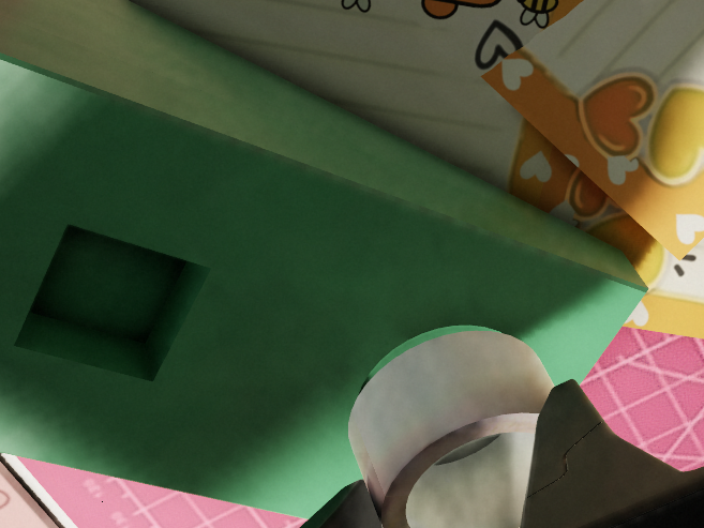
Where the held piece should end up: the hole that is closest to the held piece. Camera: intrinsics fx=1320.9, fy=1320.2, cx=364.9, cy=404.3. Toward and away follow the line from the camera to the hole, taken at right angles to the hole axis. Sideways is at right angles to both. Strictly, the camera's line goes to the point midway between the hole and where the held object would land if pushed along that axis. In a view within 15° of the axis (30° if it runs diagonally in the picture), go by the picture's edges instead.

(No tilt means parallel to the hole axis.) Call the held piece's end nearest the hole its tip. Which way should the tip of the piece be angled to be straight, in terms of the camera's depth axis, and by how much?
Away from the camera, 6.6°
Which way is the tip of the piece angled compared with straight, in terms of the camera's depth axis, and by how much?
Toward the camera, 6.6°
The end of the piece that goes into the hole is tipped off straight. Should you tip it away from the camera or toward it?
away
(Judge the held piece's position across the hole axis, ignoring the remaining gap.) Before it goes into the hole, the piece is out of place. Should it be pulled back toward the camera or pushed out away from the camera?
Pushed out
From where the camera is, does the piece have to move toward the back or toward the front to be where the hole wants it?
back
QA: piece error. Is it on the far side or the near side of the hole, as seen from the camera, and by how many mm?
Near side, 19.3 mm
